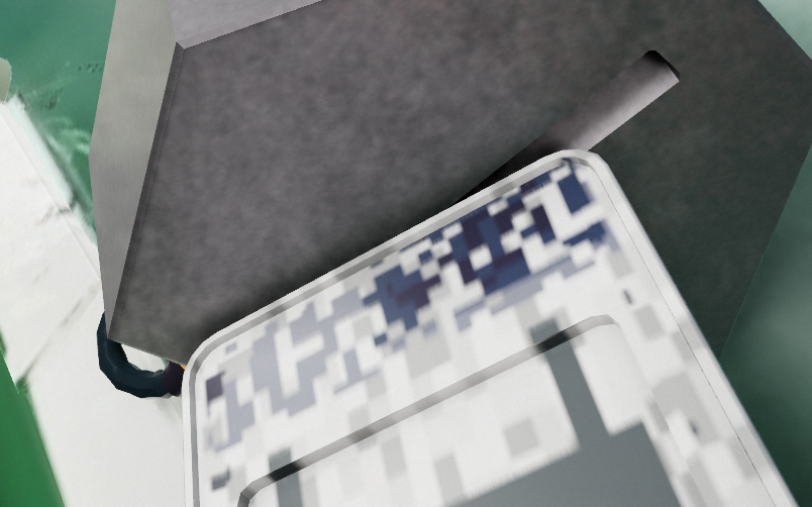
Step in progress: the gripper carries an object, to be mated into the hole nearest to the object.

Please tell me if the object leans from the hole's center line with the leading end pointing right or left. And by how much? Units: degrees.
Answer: 3 deg right
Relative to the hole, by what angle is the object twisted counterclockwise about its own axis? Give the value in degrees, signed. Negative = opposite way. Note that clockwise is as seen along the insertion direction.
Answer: -13
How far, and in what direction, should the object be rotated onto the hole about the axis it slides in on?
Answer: 13 degrees counterclockwise
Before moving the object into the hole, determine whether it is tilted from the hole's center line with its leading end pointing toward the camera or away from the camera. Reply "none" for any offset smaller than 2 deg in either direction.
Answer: Away
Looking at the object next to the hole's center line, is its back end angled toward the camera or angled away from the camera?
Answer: Toward
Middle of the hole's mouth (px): (468, 217)
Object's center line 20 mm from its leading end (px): (405, 350)
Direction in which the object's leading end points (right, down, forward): [-0.11, -0.59, 0.80]
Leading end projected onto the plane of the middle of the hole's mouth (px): (376, 242)
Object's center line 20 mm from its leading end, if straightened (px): (417, 358)
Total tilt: 9 deg
